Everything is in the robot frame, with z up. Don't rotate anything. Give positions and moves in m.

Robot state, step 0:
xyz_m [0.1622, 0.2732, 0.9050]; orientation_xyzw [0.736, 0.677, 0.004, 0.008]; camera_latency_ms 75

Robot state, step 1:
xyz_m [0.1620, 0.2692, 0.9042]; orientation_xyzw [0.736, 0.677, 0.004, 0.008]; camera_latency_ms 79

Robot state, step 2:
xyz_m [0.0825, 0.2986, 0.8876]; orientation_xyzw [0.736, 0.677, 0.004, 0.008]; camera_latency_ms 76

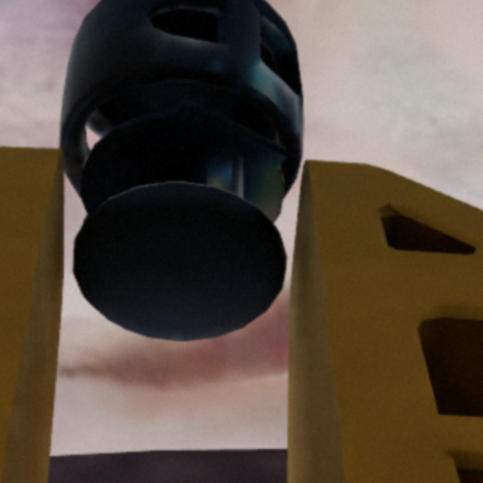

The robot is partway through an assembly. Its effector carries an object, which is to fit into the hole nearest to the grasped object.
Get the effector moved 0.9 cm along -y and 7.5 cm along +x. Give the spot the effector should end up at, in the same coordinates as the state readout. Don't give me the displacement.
[0.1575, 0.2896, 0.8876]
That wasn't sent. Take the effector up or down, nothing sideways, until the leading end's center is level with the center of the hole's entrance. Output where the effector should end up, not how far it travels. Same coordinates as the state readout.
[0.0825, 0.2986, 0.8855]
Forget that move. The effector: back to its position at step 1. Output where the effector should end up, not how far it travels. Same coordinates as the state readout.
[0.1620, 0.2692, 0.9042]
